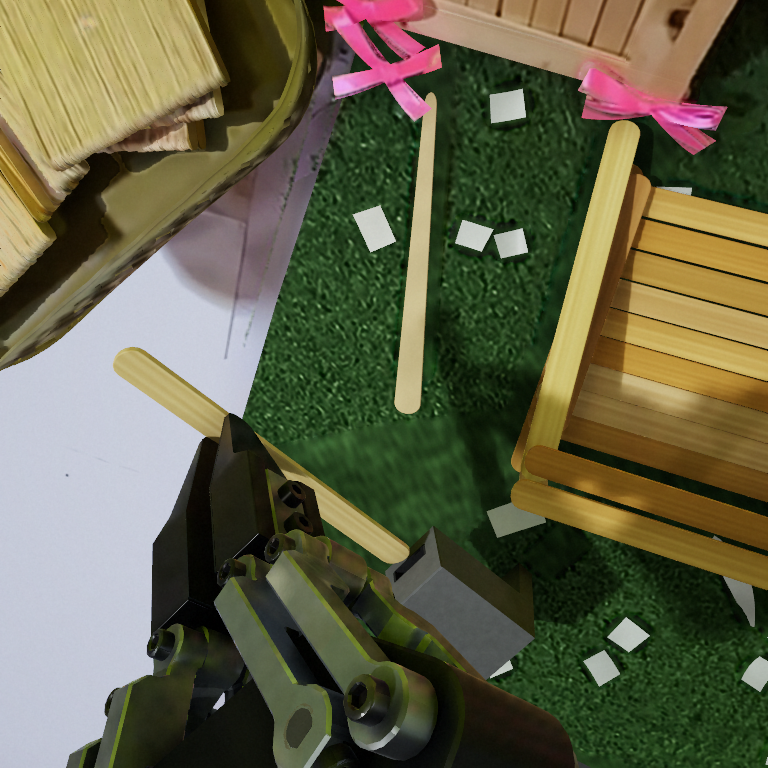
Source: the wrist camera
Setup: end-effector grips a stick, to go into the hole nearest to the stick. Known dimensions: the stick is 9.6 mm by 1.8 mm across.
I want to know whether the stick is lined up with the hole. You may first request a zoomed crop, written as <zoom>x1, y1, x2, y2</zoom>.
<zoom>310, 480, 450, 620</zoom>
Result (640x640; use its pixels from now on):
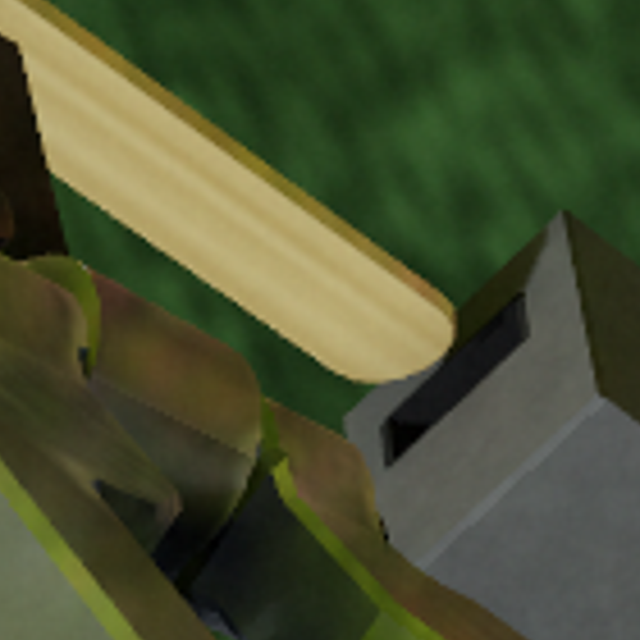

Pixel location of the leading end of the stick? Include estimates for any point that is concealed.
(425, 359)

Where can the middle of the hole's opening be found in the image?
(454, 380)

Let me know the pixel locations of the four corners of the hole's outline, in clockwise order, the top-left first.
(388, 418), (514, 299), (521, 341), (393, 461)

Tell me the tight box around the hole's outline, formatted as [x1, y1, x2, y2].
[388, 299, 521, 461]

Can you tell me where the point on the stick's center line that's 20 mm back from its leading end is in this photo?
(237, 224)

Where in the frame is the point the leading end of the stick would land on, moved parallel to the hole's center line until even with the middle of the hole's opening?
(451, 379)

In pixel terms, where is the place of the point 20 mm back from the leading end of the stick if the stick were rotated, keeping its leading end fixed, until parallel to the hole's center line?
(208, 195)

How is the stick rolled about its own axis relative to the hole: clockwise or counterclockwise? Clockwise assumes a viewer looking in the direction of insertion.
Clockwise

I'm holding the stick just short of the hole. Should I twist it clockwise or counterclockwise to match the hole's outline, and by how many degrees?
Counterclockwise, 12.4 degrees.

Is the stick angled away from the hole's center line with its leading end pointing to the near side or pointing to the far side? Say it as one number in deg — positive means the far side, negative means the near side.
15.9

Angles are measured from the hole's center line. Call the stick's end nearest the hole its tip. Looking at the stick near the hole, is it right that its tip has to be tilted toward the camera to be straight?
Yes
